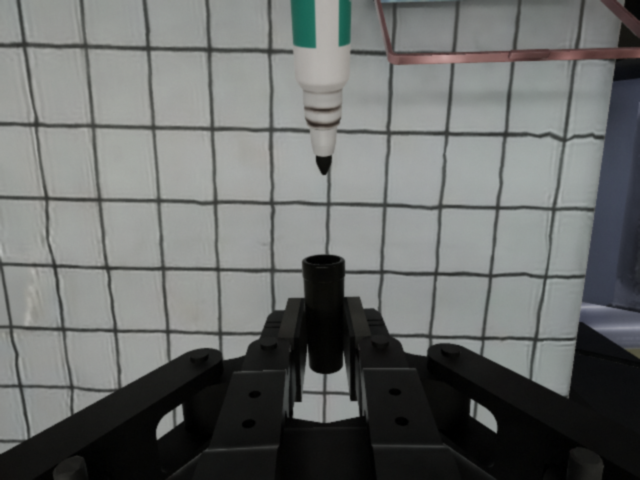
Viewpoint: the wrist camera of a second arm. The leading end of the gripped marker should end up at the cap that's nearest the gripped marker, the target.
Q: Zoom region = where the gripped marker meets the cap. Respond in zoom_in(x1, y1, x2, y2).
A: zoom_in(220, 50, 440, 270)
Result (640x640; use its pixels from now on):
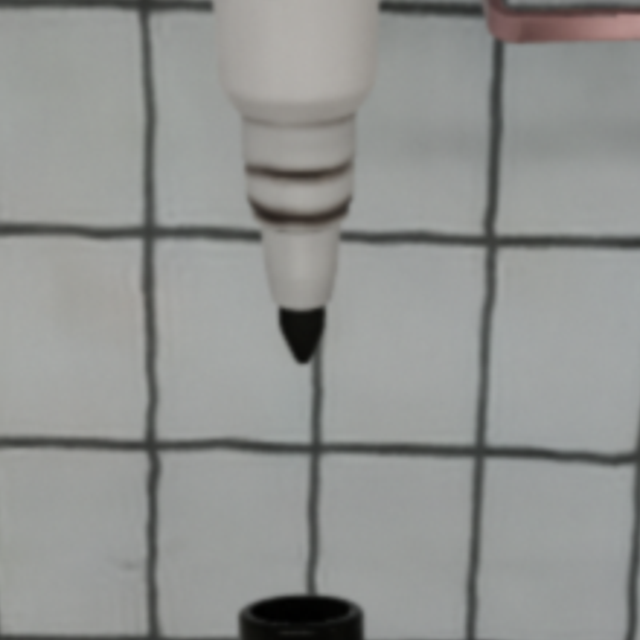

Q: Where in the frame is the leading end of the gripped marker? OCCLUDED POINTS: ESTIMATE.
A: (302, 361)

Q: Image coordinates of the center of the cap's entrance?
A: (300, 609)

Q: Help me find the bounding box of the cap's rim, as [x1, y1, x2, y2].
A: [250, 596, 350, 623]

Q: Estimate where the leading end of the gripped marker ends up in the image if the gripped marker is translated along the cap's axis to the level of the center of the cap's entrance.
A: (308, 619)

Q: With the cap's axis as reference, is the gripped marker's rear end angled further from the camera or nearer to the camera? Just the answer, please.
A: Nearer

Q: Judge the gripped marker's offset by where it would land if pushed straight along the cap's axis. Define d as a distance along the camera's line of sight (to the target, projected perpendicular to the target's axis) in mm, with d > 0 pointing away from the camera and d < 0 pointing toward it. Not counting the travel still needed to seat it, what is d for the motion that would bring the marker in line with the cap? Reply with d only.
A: 4.7

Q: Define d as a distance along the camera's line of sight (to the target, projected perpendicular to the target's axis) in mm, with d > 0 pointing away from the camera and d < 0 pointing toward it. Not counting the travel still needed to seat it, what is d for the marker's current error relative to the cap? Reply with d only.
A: -4.7
